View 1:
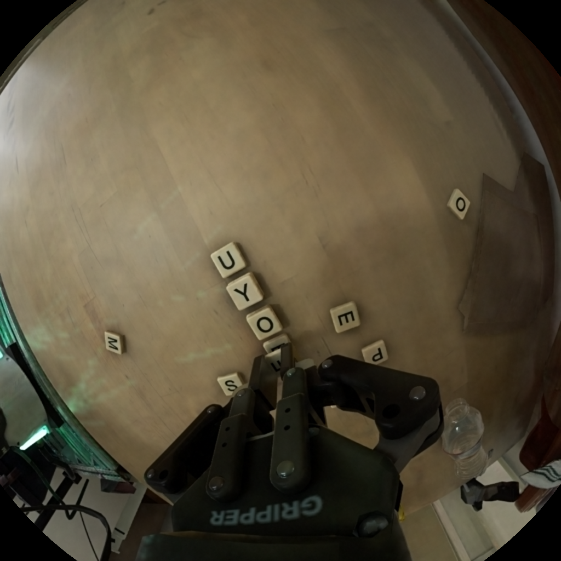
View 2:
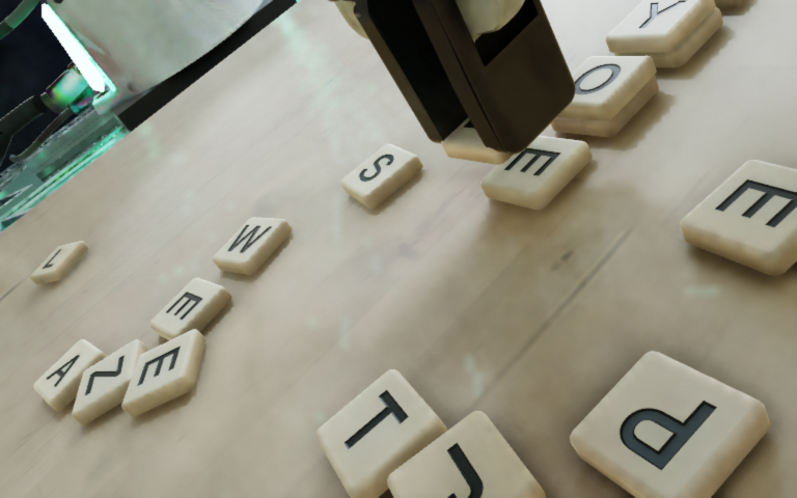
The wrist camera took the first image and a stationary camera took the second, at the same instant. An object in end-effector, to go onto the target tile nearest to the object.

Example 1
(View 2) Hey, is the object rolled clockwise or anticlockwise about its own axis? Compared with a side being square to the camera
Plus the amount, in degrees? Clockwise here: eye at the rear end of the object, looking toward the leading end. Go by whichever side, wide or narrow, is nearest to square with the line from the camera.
34° anticlockwise
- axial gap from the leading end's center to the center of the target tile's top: 10.2 mm
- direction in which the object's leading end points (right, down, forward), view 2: [0.48, 0.72, 0.51]
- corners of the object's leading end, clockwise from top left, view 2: (445, 157), (499, 105), (560, 109), (502, 166)
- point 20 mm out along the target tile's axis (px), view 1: (280, 364)
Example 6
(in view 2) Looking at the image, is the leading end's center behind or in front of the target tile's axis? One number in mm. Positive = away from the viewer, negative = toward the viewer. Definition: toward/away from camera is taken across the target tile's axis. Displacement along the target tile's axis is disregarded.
-1.0
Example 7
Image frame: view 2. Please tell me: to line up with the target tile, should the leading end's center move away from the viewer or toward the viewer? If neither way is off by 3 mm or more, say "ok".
ok
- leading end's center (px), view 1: (280, 361)
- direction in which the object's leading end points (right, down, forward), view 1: [0.01, -0.20, 0.98]
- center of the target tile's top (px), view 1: (280, 350)
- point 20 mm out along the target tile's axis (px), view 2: (494, 88)
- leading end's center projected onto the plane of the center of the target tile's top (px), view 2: (519, 170)
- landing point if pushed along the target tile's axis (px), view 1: (280, 354)
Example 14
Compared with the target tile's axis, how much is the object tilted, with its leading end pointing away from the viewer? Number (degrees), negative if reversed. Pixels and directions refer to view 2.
-1
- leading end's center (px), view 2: (500, 133)
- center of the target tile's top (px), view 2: (530, 162)
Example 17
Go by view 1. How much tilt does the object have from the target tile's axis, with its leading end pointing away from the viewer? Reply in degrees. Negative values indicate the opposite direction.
0
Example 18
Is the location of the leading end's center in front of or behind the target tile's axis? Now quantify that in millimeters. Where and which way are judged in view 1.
3.1 mm behind
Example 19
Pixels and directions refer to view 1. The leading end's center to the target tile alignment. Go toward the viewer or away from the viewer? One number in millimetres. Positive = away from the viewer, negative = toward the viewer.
-3.1
